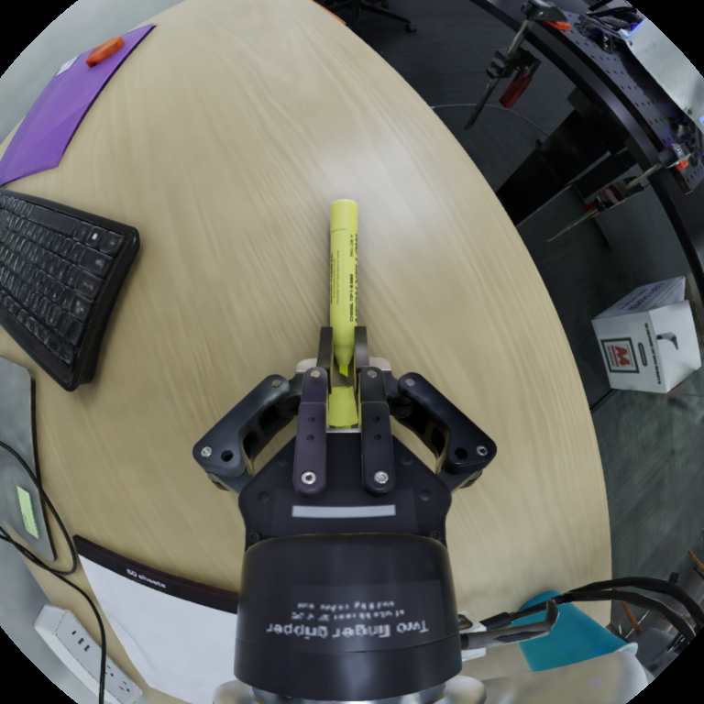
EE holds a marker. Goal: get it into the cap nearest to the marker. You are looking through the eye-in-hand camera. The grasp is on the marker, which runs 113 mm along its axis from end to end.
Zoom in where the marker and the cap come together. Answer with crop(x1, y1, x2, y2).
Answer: crop(280, 310, 380, 410)
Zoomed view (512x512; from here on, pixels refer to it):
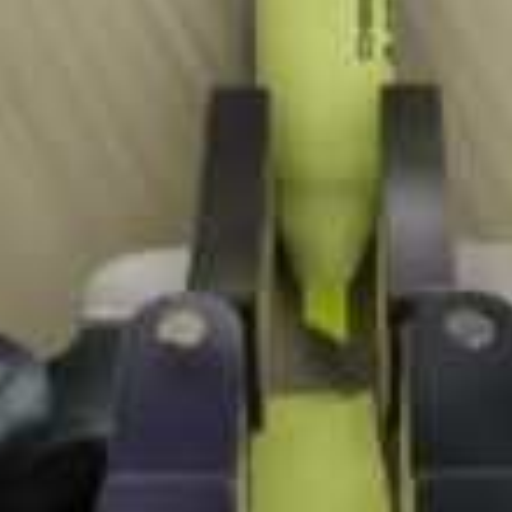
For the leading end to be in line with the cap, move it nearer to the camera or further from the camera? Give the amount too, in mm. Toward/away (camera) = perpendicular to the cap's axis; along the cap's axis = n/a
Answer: Hard to tell from this view: somewhere between 25.0 mm nearer and 2.0 mm further. A closer look or another angle would help.
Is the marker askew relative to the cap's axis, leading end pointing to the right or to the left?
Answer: left
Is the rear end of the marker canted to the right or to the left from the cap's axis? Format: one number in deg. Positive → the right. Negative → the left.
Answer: 3
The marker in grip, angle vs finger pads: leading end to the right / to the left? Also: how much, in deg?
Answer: 0 degrees
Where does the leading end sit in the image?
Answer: (332, 340)
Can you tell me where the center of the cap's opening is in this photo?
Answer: (312, 398)
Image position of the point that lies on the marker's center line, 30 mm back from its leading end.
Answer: (332, 93)
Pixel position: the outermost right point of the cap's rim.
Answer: (365, 395)
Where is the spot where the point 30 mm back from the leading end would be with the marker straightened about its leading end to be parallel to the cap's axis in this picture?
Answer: (319, 95)
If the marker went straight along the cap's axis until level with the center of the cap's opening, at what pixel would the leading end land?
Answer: (335, 395)
